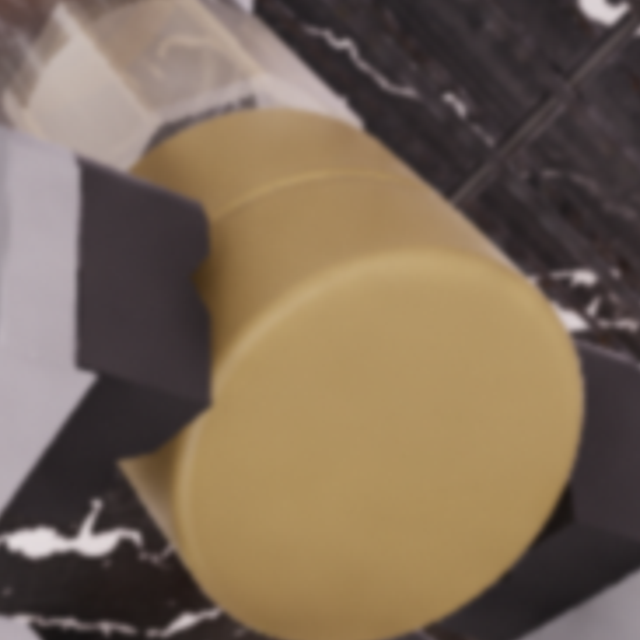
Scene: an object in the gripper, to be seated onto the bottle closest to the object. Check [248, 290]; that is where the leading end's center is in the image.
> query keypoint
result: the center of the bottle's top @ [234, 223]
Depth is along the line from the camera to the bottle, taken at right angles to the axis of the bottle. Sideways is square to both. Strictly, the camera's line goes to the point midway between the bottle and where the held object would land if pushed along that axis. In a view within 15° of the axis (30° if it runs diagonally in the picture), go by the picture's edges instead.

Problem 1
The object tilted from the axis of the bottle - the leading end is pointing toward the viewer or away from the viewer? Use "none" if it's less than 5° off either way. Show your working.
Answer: Leading end at [248, 290]
20 mm back along its center line: [353, 414]
If it were straight, that would be at [353, 428]
The difference has a component of 10.9 px toward the viewer
At about 11.6 px/mm, that's 10.9 / 11.6 = 0.9 mm
Its rear end leans asin(0.9 / 20) = 3° that way, so its leading end points away from the viewer
Answer: none

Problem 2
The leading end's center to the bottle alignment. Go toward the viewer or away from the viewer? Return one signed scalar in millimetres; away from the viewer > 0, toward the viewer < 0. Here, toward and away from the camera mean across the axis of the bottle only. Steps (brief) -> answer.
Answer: Leading end at [248, 290], bottle at [234, 223]
Gap along the axis ≈ 2.8 mm
Pushed straight on, it lands at [234, 272]
Its miss has a component of 39.2 px away from the viewer
Scale that way ≈ 11.01 px/mm
Offset = 39.2 / 11.01 = 3.6 mm
Answer: -3.6

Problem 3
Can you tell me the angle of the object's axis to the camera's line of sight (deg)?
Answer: 33°

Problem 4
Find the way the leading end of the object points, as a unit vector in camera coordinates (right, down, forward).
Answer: [-0.39, -0.36, 0.85]

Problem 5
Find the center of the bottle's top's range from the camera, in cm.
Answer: 15.7 cm

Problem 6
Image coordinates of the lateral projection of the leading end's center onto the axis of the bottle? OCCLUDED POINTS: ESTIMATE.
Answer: [248, 240]
